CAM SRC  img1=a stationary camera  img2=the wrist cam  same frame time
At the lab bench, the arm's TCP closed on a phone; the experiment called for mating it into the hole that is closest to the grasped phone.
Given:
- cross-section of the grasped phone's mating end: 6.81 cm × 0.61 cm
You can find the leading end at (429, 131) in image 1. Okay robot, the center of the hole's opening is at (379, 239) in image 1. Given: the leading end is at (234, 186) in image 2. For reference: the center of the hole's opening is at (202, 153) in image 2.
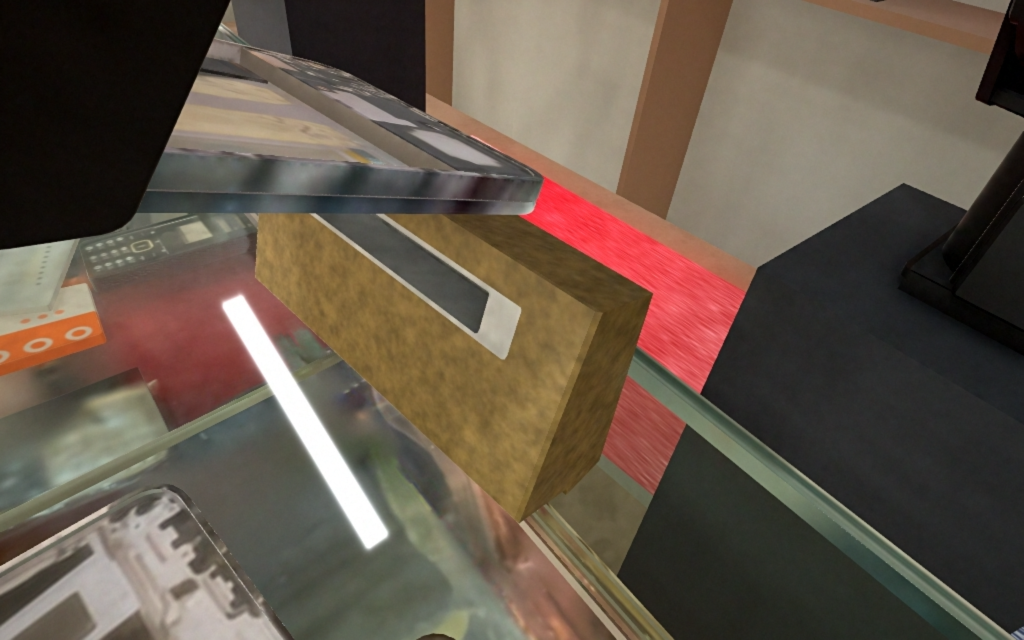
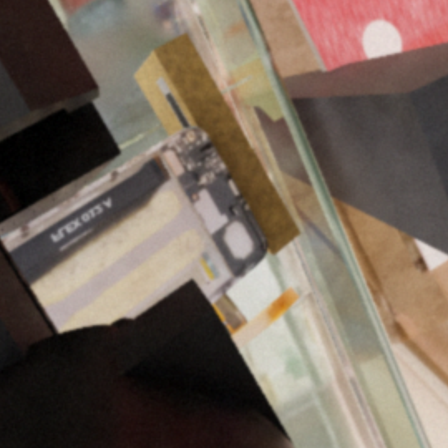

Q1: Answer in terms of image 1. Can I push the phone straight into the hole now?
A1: No. Tilt the phone's back end 5 degrees down in the image, pivoting on its leading end. Move the phone 22 mm down in the image and 27 mm farther from the camera. Then guide it straight in.
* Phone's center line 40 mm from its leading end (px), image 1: (225, 101)
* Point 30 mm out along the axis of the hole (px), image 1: (260, 256)
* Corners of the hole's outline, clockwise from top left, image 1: (300, 162), (489, 292), (477, 335), (297, 199)
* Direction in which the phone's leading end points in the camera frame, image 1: [0.63, -0.14, 0.76]
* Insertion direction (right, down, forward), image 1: [0.65, -0.22, 0.73]
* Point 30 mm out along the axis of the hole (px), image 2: (155, 184)
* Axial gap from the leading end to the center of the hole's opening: 5 mm
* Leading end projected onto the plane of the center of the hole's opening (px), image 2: (243, 180)
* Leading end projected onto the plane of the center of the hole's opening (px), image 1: (448, 131)
